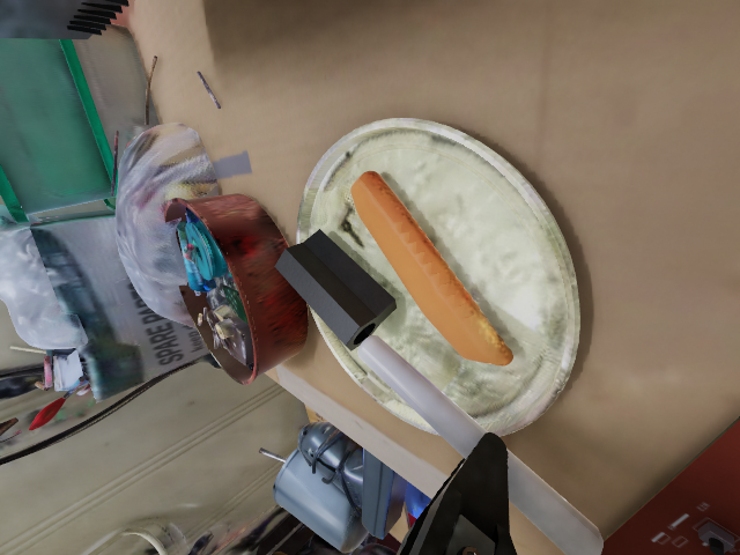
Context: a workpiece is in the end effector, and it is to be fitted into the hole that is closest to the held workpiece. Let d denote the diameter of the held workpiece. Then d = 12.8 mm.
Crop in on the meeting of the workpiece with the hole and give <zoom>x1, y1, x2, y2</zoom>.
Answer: <zoom>290, 290, 450, 450</zoom>
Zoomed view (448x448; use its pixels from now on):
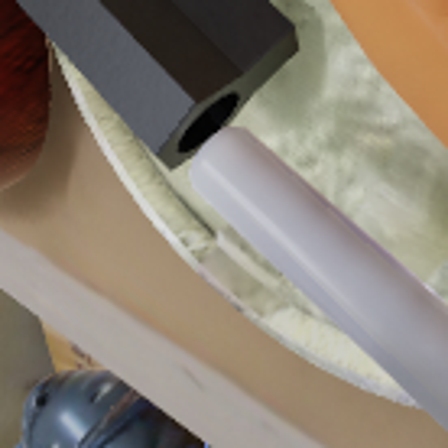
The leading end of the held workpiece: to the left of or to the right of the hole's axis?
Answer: Left
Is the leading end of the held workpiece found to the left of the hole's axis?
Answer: Yes
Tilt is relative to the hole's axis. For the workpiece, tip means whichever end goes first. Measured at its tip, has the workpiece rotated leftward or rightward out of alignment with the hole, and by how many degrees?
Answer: Leftward, 4°
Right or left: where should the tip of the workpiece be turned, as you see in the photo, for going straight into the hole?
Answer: right
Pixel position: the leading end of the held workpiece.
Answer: (212, 151)
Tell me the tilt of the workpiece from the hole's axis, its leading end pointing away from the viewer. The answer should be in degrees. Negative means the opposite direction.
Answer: 4
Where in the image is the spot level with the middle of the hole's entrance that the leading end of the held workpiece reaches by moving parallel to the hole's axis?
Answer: (188, 126)
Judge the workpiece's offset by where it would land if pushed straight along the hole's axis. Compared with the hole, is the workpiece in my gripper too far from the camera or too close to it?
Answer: It's too close to the camera.
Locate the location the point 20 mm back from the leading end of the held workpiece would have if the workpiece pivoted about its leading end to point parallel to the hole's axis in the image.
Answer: (299, 244)
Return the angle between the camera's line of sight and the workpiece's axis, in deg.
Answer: 71
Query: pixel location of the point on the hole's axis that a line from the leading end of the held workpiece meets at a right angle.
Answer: (231, 146)
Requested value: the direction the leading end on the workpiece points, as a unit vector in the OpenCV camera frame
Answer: [-0.71, -0.55, 0.44]
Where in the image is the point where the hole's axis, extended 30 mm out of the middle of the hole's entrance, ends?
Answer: (334, 255)
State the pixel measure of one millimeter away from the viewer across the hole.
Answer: 1.7
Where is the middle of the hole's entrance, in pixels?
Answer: (208, 123)
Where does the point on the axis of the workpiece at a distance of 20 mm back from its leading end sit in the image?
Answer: (305, 236)
